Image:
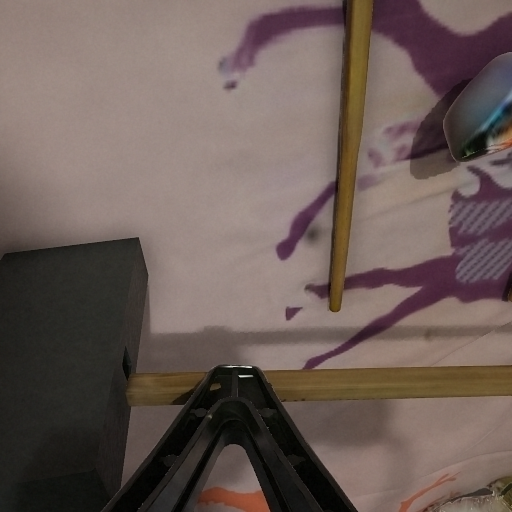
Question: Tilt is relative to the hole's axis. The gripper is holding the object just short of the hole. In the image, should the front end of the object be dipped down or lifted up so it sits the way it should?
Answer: down

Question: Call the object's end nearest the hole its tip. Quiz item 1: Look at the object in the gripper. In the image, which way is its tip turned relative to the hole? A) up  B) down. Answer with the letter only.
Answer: A

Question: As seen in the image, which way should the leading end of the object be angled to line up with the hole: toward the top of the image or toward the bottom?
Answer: bottom

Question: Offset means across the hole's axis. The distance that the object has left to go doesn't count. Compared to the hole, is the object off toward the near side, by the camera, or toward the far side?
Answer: Toward the near side, 9.8 mm.

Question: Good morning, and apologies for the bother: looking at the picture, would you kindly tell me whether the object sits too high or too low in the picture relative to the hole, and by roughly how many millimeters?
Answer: Too low, by 6.7 mm

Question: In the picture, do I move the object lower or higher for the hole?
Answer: Move it higher in the picture.

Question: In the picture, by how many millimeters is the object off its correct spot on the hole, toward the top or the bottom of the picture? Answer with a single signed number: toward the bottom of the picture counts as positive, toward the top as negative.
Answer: +6.7 mm
